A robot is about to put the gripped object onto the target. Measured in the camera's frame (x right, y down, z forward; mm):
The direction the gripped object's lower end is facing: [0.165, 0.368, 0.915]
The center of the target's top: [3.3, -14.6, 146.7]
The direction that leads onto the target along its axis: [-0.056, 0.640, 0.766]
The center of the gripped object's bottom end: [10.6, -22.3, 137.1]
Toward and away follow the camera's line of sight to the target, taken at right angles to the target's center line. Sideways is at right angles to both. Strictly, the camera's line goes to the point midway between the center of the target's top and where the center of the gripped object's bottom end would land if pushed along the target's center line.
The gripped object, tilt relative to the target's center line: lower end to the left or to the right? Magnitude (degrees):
10 degrees right
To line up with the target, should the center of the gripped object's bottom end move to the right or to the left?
Left
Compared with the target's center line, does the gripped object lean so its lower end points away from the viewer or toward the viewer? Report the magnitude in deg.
19 degrees away
